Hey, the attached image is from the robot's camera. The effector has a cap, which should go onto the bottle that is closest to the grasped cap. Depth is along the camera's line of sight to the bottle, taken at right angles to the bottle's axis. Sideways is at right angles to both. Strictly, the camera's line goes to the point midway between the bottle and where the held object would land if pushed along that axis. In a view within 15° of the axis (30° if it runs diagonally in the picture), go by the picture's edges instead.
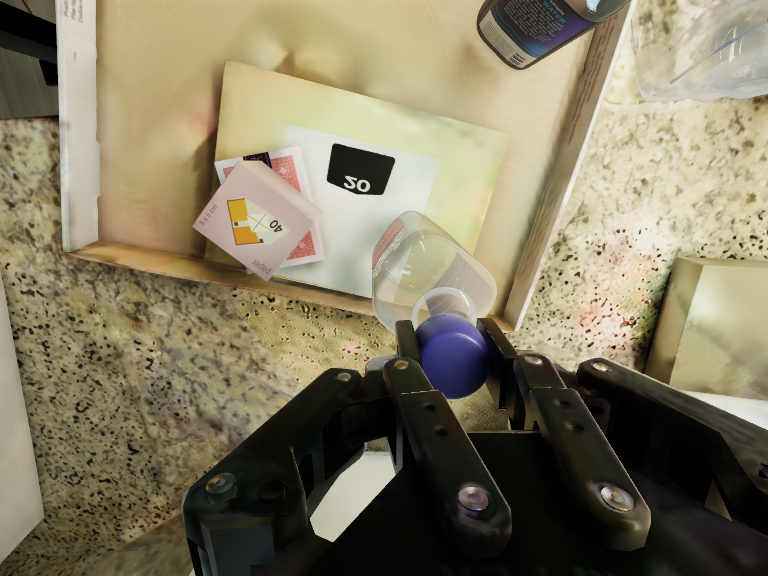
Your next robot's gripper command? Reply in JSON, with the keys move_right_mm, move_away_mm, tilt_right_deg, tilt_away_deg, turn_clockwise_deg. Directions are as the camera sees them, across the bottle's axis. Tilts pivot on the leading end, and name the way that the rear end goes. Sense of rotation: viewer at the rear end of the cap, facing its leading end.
{"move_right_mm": 4.3, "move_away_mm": 2.3, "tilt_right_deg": 0, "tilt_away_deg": 2, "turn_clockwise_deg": 0}
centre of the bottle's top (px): (450, 333)
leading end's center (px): (444, 344)
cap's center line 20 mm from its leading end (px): (453, 365)
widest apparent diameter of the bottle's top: 51 px
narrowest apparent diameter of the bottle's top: 45 px
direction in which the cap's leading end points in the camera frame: [-0.01, -0.27, 0.96]
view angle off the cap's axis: 26°
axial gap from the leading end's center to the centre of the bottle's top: 11.2 mm
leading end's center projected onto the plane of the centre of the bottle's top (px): (440, 333)
